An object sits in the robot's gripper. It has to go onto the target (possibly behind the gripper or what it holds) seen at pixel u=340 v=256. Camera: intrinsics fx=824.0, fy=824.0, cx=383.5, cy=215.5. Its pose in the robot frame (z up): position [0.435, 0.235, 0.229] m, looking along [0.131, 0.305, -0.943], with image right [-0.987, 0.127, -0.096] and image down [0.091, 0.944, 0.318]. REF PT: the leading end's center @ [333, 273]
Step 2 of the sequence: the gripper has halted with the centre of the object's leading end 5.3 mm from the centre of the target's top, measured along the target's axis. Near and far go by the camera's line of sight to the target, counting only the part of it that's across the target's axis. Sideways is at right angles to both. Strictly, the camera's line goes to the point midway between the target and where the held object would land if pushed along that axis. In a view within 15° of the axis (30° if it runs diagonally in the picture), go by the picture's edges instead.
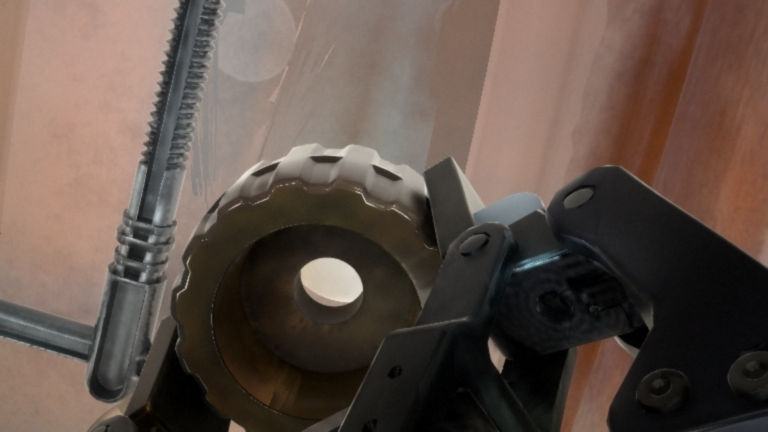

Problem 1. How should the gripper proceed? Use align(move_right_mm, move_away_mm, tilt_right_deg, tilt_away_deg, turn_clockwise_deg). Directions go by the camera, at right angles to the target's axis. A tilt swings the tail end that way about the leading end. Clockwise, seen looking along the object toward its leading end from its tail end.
align(0.0, -2.5, -1, 5, 0)
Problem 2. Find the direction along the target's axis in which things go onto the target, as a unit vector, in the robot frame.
[0.00, 0.00, -1.00]
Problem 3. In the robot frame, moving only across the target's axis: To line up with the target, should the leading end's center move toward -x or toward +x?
-x
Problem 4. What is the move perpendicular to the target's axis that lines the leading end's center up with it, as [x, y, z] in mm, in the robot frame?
[-1.2, -2.2, 0.0]
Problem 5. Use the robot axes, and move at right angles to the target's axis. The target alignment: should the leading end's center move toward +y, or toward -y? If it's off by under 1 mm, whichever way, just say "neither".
-y
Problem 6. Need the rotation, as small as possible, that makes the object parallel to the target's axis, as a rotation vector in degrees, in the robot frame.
[-4, 3, 0]
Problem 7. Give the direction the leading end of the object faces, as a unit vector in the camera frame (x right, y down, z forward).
[0.05, -0.25, 0.97]
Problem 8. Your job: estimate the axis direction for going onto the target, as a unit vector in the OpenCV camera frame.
[0.10, -0.32, 0.94]
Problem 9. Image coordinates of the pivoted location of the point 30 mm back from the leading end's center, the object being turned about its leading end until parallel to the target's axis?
[310, 333]
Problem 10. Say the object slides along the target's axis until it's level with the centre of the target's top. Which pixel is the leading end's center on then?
[337, 265]
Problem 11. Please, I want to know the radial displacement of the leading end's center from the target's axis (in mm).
2.5 mm
